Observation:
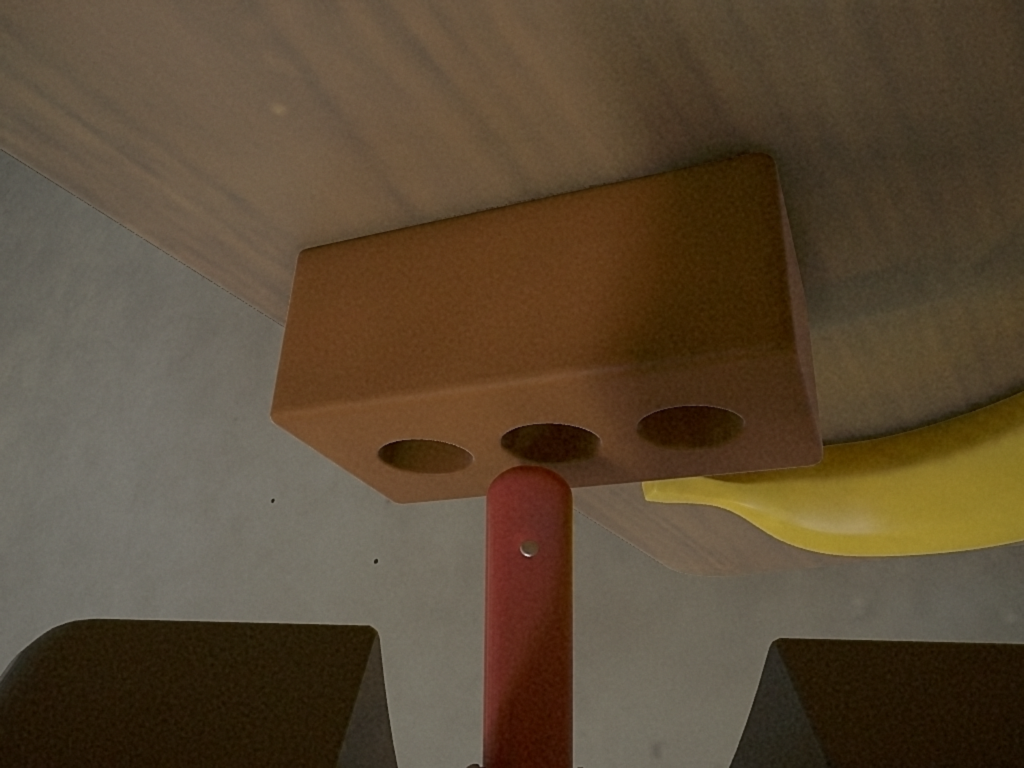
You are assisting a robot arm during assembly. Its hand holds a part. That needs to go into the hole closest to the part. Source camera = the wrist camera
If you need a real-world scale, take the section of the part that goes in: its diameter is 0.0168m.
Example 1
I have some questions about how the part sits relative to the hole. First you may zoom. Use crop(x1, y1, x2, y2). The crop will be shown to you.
crop(170, 238, 700, 768)
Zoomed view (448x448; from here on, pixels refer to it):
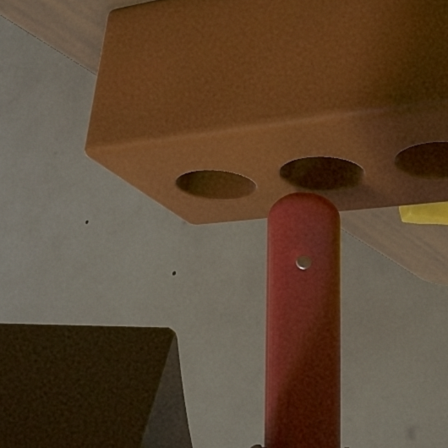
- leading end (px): (304, 197)
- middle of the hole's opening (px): (322, 173)
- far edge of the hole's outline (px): (321, 189)
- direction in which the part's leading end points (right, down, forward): [0.02, -0.86, 0.52]
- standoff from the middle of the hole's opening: 6.0 mm
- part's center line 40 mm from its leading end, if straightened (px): (300, 376)
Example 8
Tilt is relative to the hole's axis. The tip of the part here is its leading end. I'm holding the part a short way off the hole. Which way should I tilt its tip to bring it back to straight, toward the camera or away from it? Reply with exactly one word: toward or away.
toward
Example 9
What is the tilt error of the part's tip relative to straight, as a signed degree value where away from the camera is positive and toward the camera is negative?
+5.0°
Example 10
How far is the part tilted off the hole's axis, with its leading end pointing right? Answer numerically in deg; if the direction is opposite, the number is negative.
-0.8
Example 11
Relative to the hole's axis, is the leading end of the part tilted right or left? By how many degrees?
left, 0.8 deg
